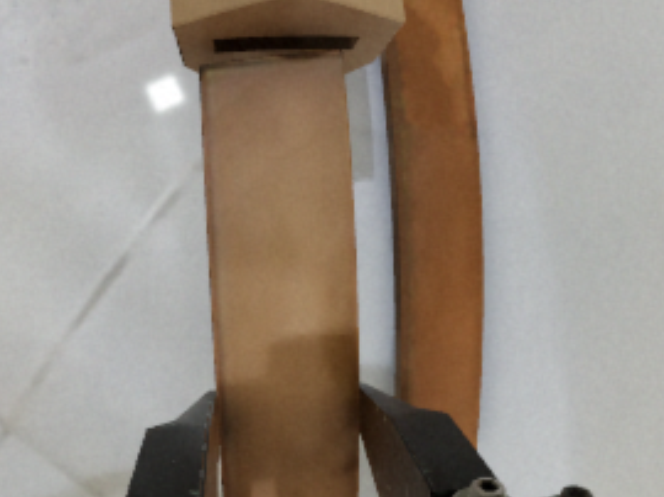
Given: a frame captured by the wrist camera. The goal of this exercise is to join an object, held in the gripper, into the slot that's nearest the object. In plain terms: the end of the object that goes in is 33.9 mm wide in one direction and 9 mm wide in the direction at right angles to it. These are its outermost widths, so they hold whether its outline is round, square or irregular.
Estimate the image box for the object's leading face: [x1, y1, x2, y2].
[198, 48, 342, 72]

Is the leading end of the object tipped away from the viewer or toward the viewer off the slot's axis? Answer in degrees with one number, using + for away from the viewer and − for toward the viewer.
3

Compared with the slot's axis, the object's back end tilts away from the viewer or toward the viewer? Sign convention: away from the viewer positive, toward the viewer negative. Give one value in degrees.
-3

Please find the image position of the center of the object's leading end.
[271, 59]

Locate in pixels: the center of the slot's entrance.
[285, 43]

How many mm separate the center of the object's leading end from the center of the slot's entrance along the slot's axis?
5 mm

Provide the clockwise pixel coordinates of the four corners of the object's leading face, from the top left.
[198, 60], [342, 48], [341, 62], [206, 72]

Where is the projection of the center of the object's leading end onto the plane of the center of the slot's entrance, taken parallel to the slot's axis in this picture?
[270, 42]

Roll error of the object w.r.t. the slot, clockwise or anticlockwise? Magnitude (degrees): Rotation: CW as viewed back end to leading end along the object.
9 degrees anticlockwise

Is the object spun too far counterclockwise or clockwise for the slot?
Counterclockwise

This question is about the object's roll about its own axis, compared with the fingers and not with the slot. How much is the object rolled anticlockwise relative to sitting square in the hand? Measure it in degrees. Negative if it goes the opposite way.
9

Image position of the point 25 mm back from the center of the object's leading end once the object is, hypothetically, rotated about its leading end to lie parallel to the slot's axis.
[278, 157]
